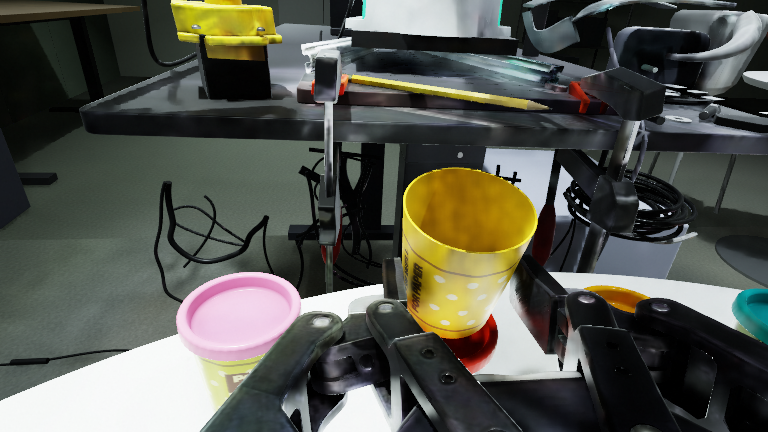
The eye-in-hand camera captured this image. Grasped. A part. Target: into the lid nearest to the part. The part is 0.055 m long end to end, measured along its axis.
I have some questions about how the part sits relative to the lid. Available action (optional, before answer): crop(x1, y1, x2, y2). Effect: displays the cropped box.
crop(300, 130, 590, 420)
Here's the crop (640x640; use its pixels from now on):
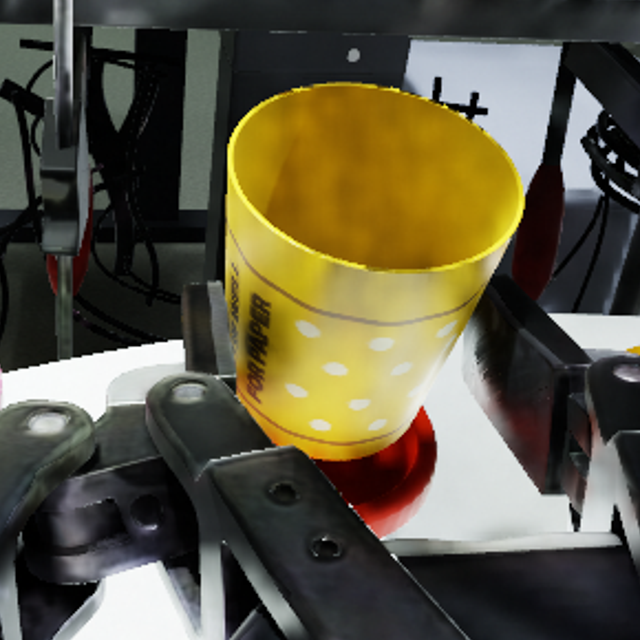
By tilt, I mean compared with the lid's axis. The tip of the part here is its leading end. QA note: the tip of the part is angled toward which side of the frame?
Left
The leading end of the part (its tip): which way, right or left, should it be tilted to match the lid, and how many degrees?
Right, 3°
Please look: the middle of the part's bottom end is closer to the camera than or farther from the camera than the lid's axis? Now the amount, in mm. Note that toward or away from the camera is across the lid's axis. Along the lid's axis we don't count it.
Farther, 6.6 mm
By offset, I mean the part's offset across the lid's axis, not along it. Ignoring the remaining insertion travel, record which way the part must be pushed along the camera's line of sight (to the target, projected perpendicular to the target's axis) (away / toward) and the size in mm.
Toward, 6.6 mm
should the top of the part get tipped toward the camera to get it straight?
no
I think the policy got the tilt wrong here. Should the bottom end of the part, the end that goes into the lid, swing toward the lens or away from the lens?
toward
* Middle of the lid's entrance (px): (304, 419)
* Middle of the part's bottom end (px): (321, 381)
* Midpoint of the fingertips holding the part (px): (338, 322)
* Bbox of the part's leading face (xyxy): [227, 310, 415, 464]
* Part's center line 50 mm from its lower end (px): (369, 191)
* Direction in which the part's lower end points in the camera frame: [-0.06, 0.75, 0.66]
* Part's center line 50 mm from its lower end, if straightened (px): (357, 151)
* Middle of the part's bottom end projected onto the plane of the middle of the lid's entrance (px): (318, 399)
